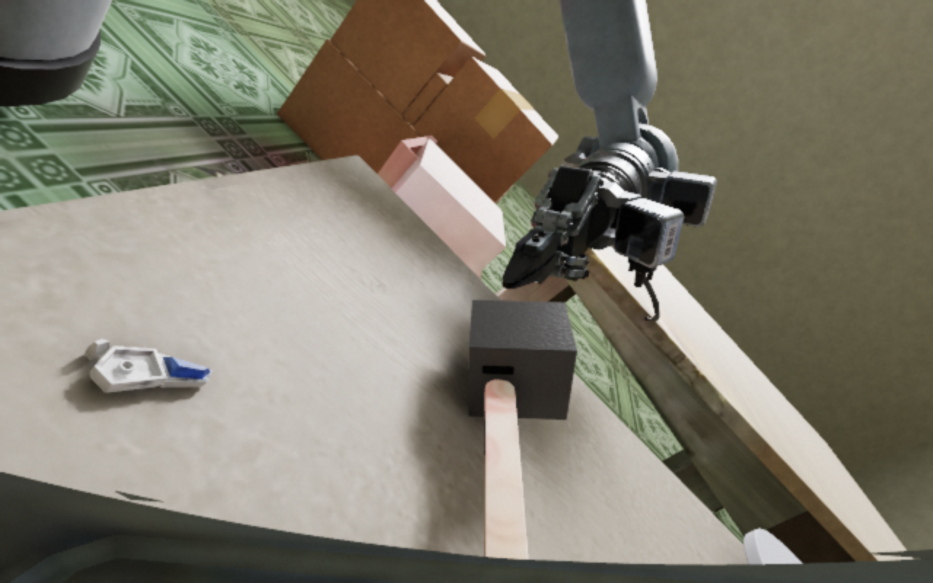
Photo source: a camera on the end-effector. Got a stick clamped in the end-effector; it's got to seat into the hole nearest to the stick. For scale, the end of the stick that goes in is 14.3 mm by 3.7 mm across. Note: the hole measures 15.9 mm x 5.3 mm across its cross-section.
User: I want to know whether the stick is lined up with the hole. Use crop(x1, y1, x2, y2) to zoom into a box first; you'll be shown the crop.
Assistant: crop(410, 340, 560, 490)
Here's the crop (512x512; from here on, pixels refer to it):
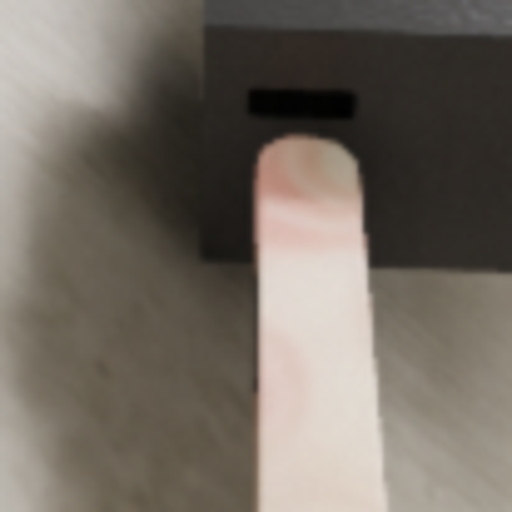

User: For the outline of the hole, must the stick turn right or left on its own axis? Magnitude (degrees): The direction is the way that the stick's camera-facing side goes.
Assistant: Left, 2.5°

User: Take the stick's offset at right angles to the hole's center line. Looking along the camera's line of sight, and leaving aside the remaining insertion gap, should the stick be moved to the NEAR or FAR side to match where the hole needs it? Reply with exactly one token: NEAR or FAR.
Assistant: NEAR

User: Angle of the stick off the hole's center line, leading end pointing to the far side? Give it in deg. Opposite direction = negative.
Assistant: 2.2

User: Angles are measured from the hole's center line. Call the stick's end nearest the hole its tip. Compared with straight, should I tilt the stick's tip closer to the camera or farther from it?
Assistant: Closer to the camera.
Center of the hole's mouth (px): (301, 104)
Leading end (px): (306, 145)
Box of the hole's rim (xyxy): [247, 88, 356, 120]
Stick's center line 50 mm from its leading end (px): (314, 416)
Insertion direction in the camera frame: [0.05, -0.50, 0.86]
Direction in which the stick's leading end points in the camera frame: [0.04, -0.47, 0.88]
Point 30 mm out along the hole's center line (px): (304, 250)
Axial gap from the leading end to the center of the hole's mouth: 7.2 mm
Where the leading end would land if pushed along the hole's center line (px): (305, 113)
